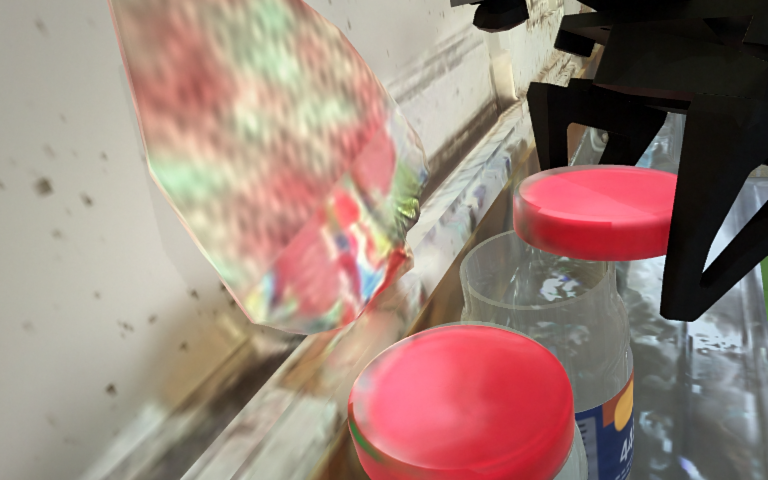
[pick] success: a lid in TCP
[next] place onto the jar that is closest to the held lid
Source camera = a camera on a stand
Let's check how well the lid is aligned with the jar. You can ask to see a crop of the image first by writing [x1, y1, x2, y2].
[318, 0, 768, 450]
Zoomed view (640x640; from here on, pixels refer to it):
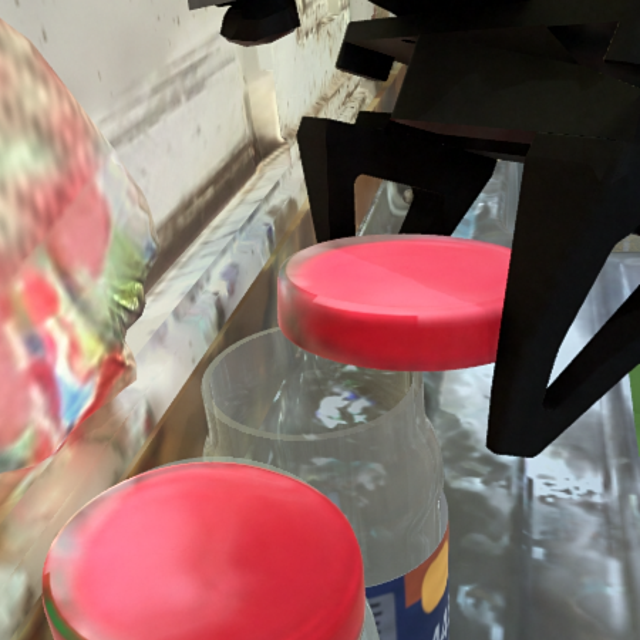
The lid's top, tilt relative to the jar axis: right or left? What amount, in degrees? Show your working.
Leading end at (400,319)
10 mm back along its center line: (402,286)
If it were straight, that would be at (399,288)
The difference has a component of 3.3 px right
At about 3.87 px/mm, that's 3.3 / 3.87 = 0.9 mm
Its top leans asin(0.9 / 10) = 5° that way, so its leading end points left
Final answer: Right, 5 degrees
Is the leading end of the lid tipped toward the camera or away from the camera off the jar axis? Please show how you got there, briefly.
If it were straight, the lid would be seen about 61° from end-on
It's seen about 68° from end-on
Its top leans 68 - 61 = 7° away from the camera, so its leading end points toward the camera
Final answer: Toward
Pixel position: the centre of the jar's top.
(306,373)
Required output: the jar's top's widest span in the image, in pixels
222 px
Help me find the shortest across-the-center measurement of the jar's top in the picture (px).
117 px
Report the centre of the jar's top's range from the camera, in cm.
22.3 cm
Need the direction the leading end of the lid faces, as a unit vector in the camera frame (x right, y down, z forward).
[0.12, 0.92, 0.38]
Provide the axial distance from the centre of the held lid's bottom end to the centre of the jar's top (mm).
13.1 mm
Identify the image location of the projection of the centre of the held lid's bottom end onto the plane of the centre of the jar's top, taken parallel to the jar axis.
(402,357)
